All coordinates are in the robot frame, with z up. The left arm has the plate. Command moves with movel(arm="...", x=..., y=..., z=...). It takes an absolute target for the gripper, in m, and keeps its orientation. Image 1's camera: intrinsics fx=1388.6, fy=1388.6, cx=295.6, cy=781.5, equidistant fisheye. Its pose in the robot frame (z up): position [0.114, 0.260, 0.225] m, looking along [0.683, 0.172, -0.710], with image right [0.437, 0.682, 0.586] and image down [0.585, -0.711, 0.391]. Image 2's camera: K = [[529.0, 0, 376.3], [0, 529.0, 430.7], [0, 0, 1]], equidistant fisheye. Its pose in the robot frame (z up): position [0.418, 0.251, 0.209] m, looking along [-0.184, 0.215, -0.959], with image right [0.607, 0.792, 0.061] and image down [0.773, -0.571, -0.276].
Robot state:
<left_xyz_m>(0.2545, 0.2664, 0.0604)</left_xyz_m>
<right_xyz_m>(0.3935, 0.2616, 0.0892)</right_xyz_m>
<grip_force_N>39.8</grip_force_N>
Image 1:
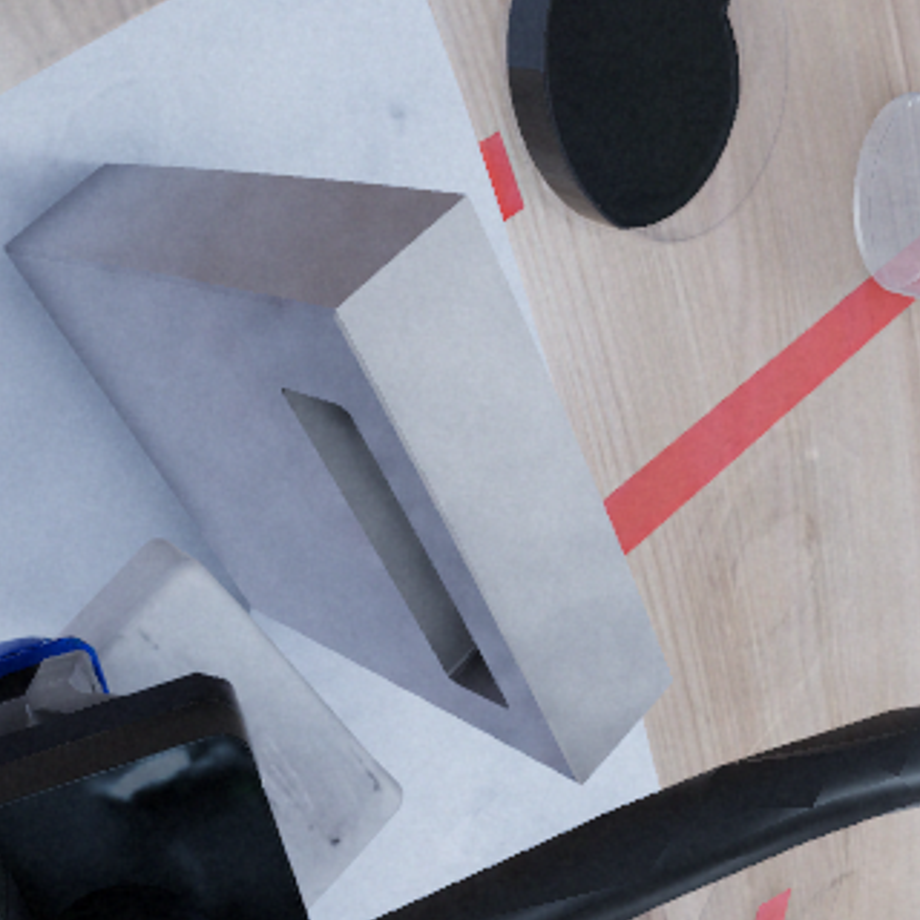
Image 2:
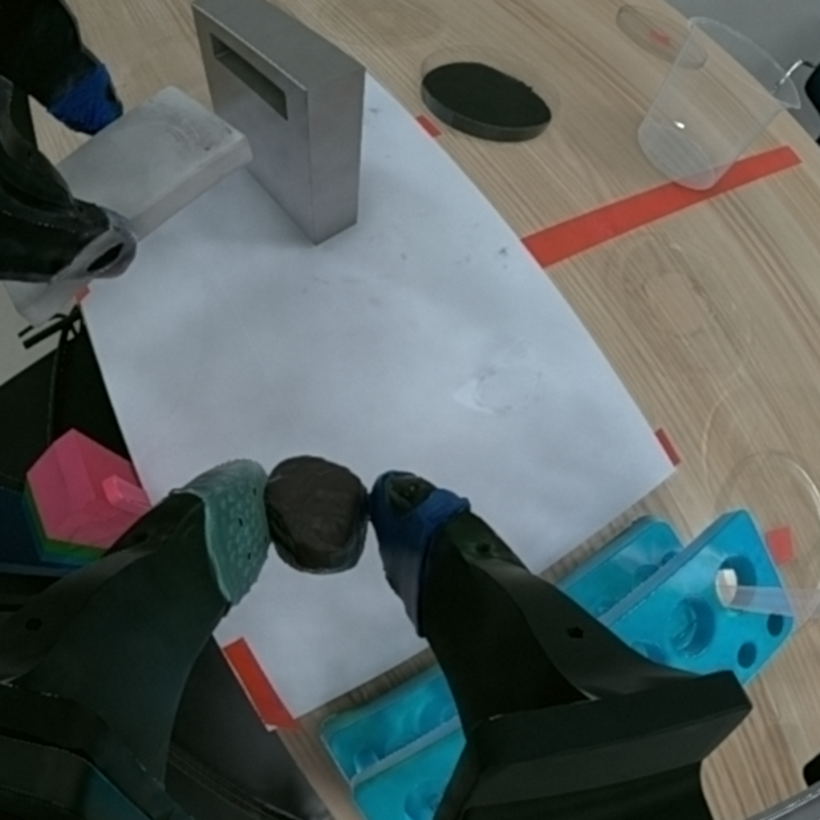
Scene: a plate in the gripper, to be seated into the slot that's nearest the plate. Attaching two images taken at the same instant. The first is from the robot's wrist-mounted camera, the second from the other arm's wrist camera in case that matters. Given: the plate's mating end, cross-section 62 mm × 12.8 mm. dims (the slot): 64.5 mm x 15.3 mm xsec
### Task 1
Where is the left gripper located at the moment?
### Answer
(0.2545, 0.2664, 0.0604)
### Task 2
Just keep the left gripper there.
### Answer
movel(arm="left", x=0.2545, y=0.2664, z=0.0604)
